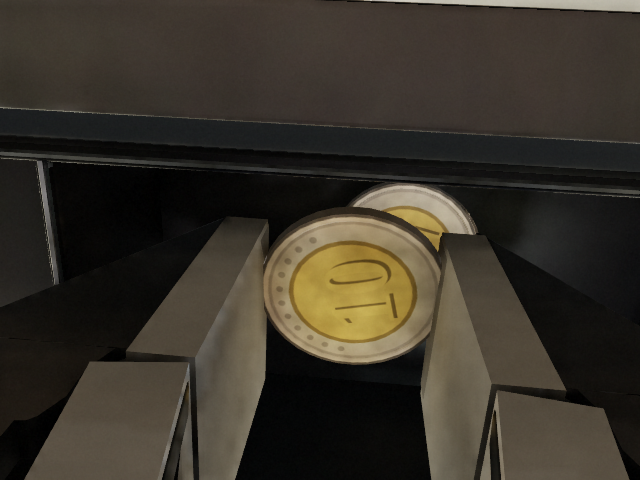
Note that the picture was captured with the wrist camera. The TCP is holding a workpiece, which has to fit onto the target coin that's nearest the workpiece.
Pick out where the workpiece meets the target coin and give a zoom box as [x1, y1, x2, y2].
[190, 60, 560, 430]
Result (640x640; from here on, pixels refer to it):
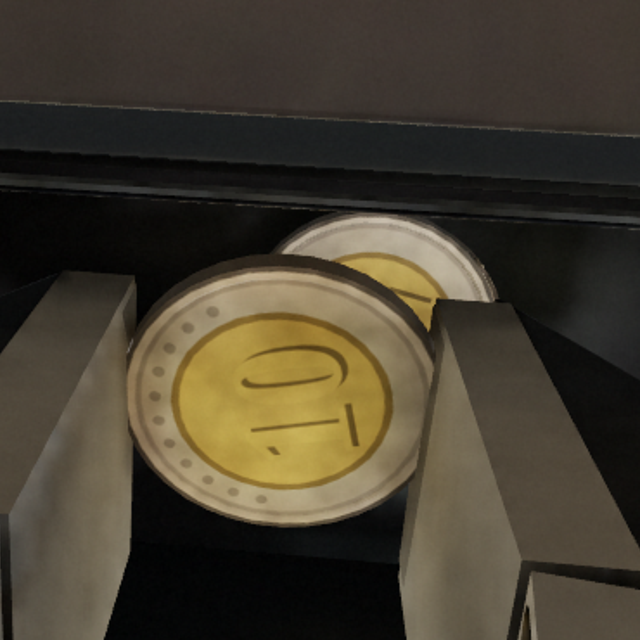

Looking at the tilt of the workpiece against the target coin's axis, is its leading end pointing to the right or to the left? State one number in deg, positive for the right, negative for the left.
+1

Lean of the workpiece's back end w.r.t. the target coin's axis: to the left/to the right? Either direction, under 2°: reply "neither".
neither

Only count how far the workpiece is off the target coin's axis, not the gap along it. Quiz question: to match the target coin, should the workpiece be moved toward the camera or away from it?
Away from it

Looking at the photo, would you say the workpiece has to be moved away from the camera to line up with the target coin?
Yes

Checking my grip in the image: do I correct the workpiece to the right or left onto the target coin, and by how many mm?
Right, 8 mm

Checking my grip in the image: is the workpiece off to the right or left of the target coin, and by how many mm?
Left, 8 mm

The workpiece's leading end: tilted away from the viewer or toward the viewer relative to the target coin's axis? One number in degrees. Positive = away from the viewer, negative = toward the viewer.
-11
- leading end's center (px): (281, 393)
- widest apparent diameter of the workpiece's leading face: 318 px
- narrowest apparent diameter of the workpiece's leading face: 256 px
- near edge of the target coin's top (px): (366, 211)
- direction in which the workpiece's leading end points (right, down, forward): [0.09, -0.53, 0.84]
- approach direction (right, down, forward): [0.09, -0.36, 0.93]
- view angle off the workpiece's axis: 37°
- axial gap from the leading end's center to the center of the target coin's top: 23 mm
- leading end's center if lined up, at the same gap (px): (380, 436)
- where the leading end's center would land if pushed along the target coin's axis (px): (288, 299)
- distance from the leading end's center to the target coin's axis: 9 mm
